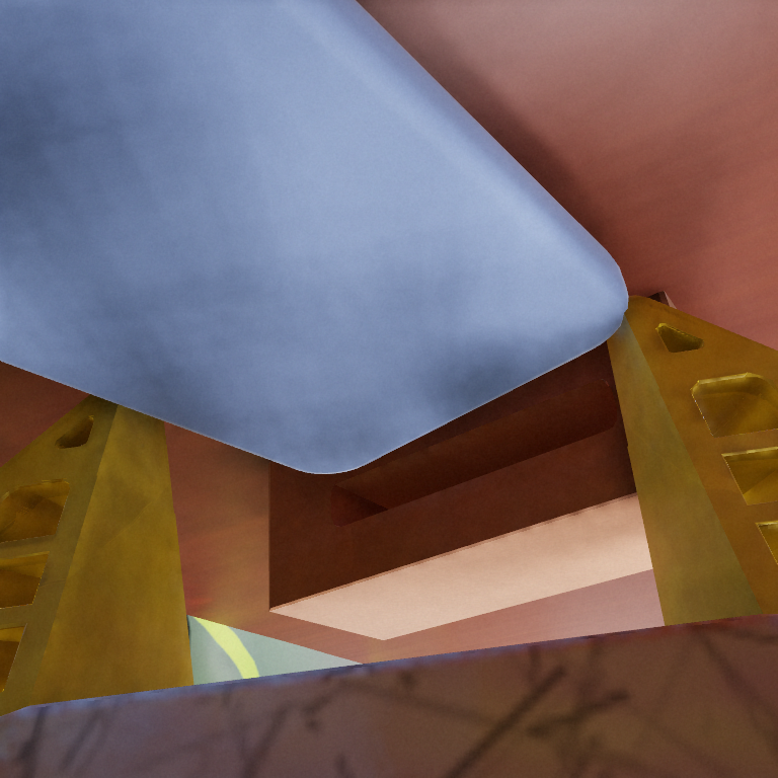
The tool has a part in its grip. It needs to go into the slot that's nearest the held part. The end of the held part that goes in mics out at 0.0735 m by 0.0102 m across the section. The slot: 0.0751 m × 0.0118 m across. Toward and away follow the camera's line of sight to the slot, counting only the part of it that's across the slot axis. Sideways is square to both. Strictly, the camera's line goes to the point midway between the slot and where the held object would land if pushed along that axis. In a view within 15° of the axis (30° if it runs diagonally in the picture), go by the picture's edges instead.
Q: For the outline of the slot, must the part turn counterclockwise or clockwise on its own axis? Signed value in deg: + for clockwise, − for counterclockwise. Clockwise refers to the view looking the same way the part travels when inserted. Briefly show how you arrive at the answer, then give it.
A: Across its leading end, its midline runs from (349, 455) to (615, 315)
Matched to the slot, that would run from (348, 451) to (616, 320)
So it's rolled about 2° counterclockwise
So: 2
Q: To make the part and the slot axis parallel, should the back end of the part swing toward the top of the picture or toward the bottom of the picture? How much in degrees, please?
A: up, 4°
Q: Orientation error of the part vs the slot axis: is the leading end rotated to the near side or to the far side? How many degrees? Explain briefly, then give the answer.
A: Leading end at (467, 393)
50 mm back along its center line: (264, 276)
If it were straight, that would be at (286, 259)
The difference has a component of 10.1 px to the far side
At about 3.98 px/mm, that's 10.1 / 3.98 = 2.5 mm
Its back end leans asin(2.5 / 50) = 3° that way, so its leading end points to the near side
So: near side, 3°
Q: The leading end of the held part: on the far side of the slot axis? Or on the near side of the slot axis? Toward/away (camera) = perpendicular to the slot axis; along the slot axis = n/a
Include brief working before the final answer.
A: Leading end at (467, 393), slot at (458, 459)
Gap along the axis ≈ 28.0 mm
Pushed straight in, it lands at (534, 442)
Its miss has a component of 54.0 px to the near side
Scale that way ≈ 3.75 px/mm
Offset = 54.0 / 3.75 = 14.4 mm
So: near side
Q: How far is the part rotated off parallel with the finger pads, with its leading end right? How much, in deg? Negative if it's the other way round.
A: 32
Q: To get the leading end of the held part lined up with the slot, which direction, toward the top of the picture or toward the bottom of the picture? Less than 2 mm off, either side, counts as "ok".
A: down
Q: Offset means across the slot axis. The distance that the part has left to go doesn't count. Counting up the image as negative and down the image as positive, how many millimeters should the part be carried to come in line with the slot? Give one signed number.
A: +12.4 mm
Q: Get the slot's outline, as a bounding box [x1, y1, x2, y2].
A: [330, 375, 621, 530]
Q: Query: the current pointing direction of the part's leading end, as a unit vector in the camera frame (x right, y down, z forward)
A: [0.65, 0.34, 0.68]
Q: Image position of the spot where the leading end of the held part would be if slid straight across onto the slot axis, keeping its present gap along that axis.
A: (386, 415)
